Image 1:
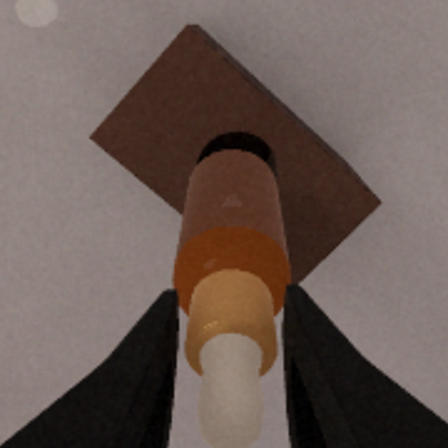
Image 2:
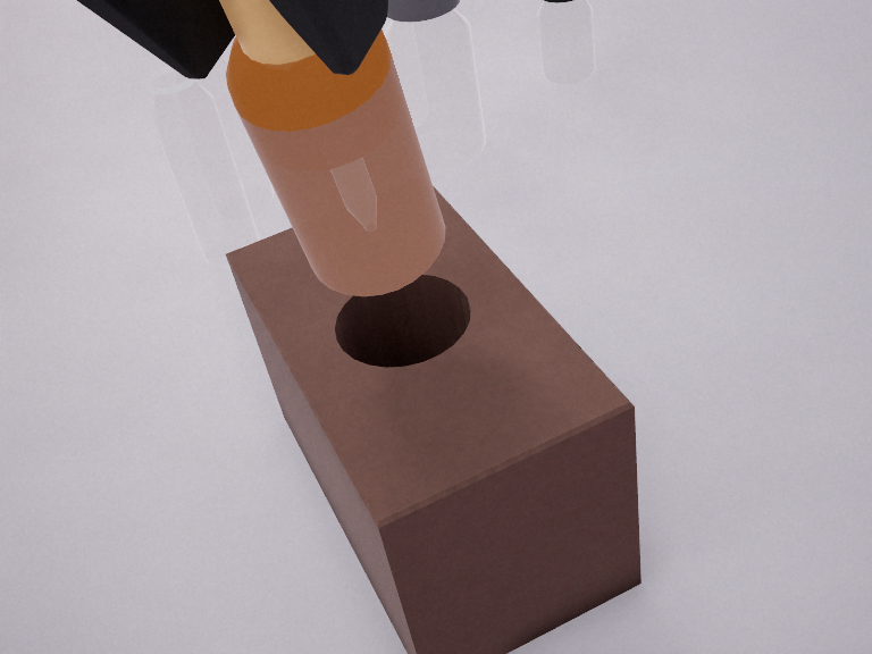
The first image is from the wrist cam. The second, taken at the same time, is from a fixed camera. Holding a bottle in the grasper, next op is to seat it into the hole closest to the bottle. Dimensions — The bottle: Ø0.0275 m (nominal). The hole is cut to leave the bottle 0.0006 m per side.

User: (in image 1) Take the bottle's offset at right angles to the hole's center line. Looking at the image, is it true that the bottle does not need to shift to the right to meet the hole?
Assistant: No
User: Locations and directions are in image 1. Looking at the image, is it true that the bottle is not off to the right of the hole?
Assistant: Yes
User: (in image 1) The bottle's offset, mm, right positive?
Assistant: -1.7 mm
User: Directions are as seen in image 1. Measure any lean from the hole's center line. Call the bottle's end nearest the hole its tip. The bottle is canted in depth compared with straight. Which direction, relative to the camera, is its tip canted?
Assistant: Toward the camera
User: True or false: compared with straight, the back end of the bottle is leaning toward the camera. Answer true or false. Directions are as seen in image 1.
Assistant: false
